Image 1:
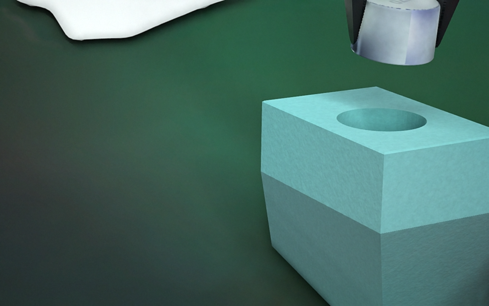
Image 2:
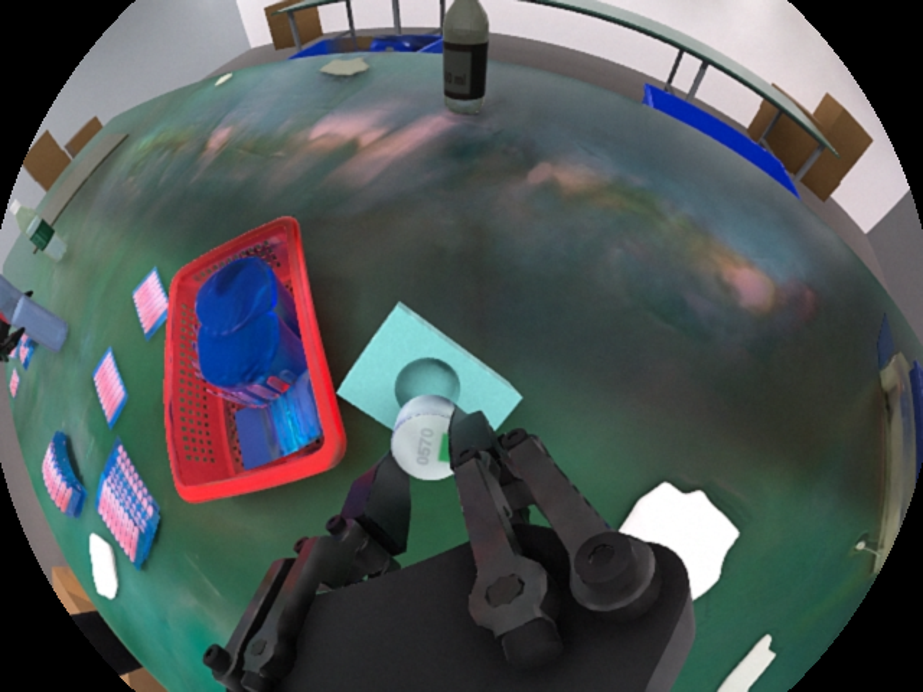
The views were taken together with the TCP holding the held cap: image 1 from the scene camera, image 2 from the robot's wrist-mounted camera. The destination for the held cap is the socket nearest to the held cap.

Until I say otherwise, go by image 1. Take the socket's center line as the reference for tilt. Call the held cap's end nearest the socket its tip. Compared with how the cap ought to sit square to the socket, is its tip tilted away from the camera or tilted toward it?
Away from the camera

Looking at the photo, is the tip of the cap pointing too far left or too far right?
It's pointing too far left.

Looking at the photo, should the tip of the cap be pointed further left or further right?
It should be pointed further right.

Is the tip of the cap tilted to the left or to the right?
The tip is tilted to the left.

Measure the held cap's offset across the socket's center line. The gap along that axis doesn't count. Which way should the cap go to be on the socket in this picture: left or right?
left

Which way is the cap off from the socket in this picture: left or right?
right

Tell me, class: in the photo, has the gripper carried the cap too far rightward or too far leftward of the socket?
It has carried it too far rightward.

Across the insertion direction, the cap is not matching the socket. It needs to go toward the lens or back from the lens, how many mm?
Toward the lens, 9.0 mm.
